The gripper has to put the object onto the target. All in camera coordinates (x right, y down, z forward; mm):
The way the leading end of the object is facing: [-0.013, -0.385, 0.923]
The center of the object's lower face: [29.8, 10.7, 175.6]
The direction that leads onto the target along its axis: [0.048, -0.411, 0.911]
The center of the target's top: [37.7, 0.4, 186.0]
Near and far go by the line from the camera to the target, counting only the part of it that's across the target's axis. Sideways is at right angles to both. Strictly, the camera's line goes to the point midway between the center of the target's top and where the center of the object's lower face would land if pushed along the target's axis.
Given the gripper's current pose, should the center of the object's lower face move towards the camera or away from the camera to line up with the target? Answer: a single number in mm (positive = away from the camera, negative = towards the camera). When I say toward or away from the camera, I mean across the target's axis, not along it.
-2.5
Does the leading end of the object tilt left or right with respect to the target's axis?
left
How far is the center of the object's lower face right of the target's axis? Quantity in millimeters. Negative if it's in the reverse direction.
-8.4
